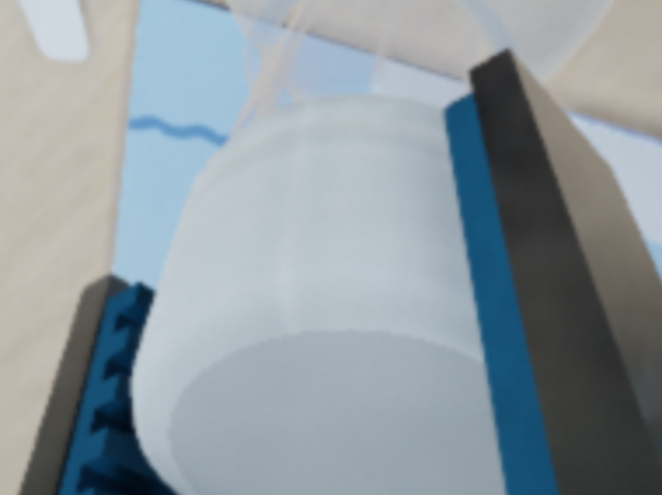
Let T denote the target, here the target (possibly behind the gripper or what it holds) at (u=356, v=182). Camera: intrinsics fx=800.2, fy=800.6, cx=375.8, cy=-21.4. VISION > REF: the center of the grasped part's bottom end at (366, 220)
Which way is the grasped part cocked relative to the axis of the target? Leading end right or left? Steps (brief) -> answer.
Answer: Leading end at (366, 220)
20 mm back along its center line: (355, 428)
If it were straight, that would be at (324, 422)
The difference has a component of 31.7 px right
At about 13.97 px/mm, that's 31.7 / 13.97 = 2.3 mm
Its back end leans asin(2.3 / 20) = 7° that way, so its leading end points left
Final answer: Left
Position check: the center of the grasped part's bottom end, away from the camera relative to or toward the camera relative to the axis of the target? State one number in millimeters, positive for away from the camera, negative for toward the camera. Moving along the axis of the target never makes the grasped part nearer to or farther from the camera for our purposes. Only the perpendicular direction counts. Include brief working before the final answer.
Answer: Leading end at (366, 220), target at (356, 182)
Gap along the axis ≈ 5.0 mm
Pushed straight on, it lands at (373, 183)
Its miss has a component of 3.1 px toward the camera
Scale that way ≈ 7.62 px/mm
Offset = 3.1 / 7.62 = 0.4 mm
Final answer: -0.4
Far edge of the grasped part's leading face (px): (341, 330)
